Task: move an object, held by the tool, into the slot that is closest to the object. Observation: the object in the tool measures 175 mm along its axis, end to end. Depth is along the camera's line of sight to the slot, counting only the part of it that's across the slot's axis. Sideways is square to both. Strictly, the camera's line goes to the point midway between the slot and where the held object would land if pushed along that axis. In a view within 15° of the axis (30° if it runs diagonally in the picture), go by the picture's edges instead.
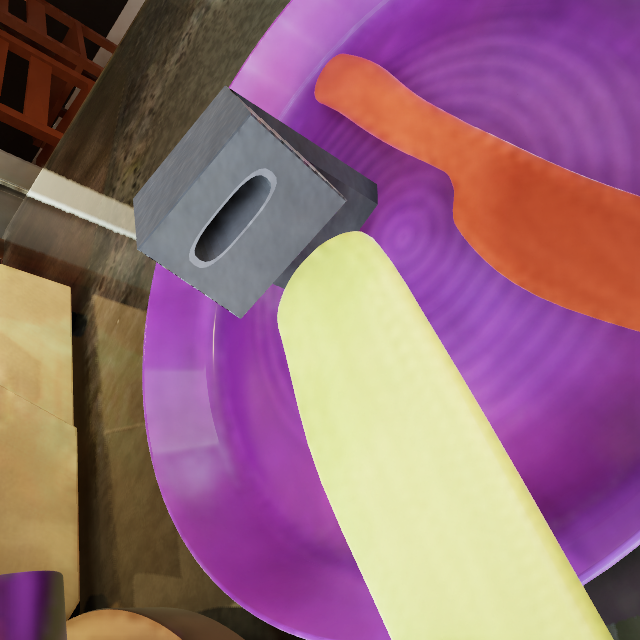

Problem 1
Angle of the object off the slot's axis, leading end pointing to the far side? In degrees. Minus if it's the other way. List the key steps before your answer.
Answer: If it were straight, the object would be seen about 28° from end-on
It's seen about 29° from end-on
Its back end leans 29 - 28 = 1° to the far side, so its leading end points to the near side
=> -1

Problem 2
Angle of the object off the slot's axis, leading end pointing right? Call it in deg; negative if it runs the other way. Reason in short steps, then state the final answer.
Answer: Leading end at (311, 261)
50 mm back along its center line: (437, 512)
If it were straight, that would be at (465, 490)
The difference has a component of 34.9 px left
At about 11.52 px/mm, that's 34.9 / 11.52 = 3.0 mm
Its back end leans asin(3.0 / 50) = 3° that way, so its leading end points right
=> 3

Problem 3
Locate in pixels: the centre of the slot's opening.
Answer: (232, 219)

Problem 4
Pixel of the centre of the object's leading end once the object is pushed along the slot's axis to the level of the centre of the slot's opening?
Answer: (268, 197)
